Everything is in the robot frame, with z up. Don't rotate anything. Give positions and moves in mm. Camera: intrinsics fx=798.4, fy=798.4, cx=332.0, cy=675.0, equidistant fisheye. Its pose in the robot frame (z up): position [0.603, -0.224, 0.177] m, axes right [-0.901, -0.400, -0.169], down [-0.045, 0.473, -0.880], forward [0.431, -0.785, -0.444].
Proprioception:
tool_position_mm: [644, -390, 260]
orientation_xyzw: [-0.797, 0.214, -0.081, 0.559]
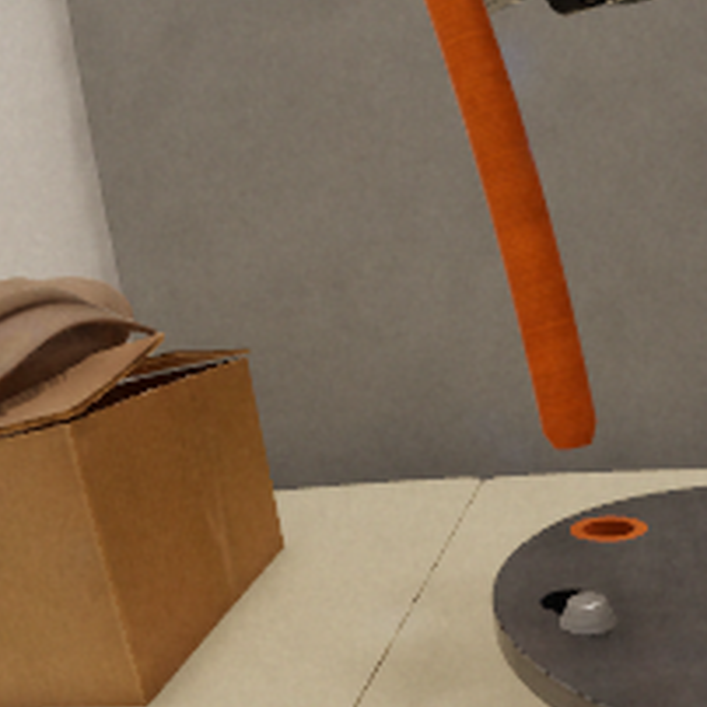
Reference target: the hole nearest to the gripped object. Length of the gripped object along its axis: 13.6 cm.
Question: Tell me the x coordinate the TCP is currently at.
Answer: 644 mm
